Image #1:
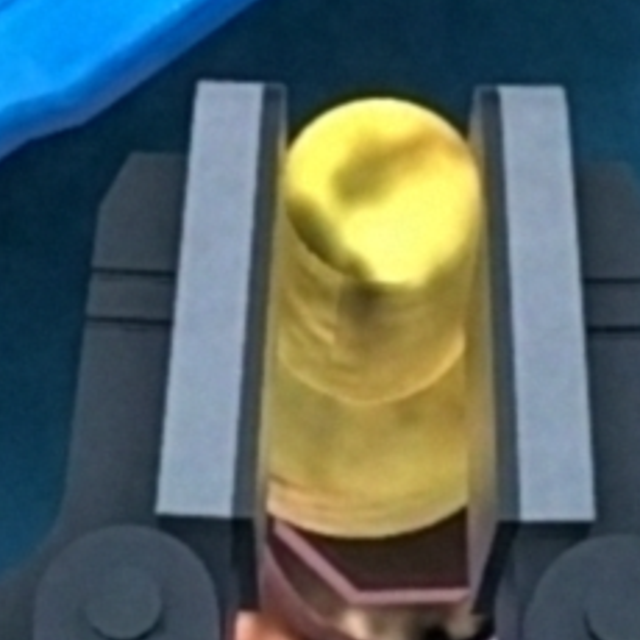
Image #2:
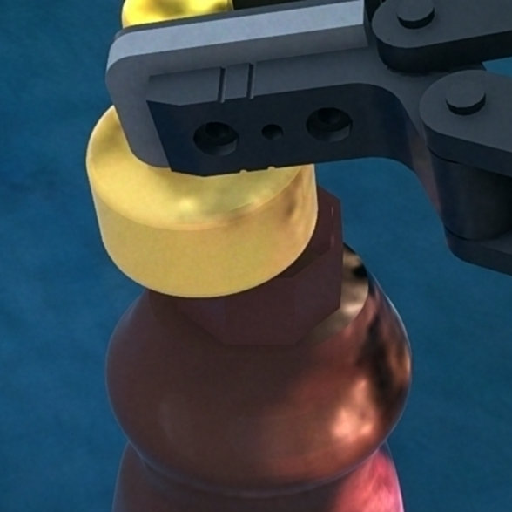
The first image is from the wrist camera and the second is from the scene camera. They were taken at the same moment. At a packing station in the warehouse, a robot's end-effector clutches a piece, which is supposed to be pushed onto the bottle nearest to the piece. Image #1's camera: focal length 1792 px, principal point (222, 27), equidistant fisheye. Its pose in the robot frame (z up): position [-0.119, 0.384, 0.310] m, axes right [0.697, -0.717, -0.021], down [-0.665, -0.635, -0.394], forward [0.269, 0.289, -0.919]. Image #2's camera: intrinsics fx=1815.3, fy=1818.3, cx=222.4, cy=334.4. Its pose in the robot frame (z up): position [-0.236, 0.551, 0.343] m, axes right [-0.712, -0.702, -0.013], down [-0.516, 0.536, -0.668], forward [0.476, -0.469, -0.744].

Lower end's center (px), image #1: (360, 367)
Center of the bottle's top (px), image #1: (411, 457)
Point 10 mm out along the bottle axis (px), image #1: (419, 440)
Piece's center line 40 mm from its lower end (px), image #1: (378, 214)
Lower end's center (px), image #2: (209, 222)
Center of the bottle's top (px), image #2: (260, 224)
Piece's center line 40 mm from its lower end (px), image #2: (180, 30)
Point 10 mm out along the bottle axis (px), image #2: (260, 180)
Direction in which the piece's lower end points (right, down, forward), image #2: [0.10, 0.65, 0.75]
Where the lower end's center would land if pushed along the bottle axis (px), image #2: (210, 246)
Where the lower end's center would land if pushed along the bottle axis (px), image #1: (357, 379)
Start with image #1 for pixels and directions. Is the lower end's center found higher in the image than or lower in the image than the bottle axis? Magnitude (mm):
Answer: Higher, 8.2 mm
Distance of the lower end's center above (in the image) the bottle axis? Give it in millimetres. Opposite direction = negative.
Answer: 8.2
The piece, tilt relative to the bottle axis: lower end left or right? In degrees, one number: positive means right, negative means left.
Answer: 0.8
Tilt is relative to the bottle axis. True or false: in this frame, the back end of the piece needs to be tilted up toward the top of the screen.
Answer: False
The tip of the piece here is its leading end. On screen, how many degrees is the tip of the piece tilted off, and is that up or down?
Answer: 5.2°, down
